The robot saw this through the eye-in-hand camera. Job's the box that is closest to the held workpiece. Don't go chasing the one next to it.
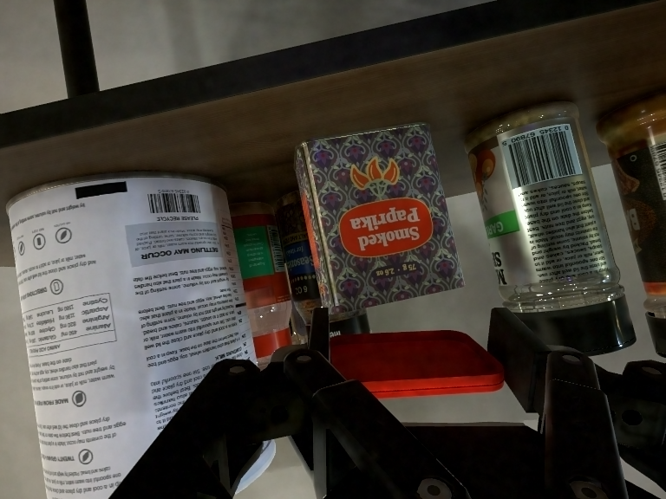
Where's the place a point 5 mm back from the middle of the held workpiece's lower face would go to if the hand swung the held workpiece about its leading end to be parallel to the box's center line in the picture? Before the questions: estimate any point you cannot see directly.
[411, 364]
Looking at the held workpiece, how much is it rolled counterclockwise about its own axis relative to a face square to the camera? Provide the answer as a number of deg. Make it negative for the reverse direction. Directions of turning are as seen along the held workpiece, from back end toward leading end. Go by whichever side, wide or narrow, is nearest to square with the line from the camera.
-15.9
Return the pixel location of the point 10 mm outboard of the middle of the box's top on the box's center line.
[394, 319]
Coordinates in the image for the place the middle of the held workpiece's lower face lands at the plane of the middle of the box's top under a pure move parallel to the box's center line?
[397, 302]
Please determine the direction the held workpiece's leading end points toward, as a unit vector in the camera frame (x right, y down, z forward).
[-0.01, -0.99, -0.16]
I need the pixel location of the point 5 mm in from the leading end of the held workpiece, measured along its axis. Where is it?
[408, 363]
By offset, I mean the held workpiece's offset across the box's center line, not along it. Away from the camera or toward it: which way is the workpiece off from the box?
toward
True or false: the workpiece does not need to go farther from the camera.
False
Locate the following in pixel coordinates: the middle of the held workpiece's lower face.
[408, 351]
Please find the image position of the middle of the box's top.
[390, 299]
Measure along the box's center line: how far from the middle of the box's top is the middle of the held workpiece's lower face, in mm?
19.7 mm
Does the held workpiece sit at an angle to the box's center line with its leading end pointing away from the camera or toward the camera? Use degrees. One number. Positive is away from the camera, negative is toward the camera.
-12.9
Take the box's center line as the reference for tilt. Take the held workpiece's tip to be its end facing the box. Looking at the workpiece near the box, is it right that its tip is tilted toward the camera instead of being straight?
Yes
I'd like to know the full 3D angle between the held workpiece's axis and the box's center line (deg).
17.7°
